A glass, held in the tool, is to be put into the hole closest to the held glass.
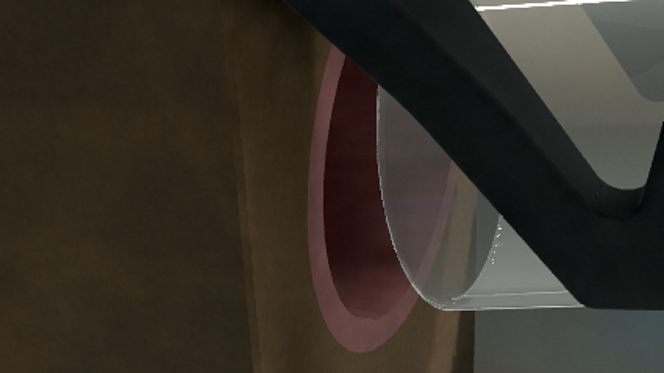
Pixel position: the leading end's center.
(448, 137)
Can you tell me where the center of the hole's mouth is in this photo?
(398, 146)
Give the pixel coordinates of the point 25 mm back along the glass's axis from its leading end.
(639, 127)
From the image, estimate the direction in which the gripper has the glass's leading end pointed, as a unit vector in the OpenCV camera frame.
[-0.81, -0.02, 0.58]
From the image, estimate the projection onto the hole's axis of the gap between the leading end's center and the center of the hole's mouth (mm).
5.4 mm
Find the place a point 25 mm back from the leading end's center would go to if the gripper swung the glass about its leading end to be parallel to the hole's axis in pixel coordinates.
(639, 158)
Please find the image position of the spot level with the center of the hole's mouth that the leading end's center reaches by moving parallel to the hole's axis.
(410, 133)
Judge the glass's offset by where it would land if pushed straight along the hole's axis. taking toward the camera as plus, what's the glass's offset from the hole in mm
-4.3 mm
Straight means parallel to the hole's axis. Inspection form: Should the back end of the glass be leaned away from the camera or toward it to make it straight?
The back end should be leaned 4° away from the camera.
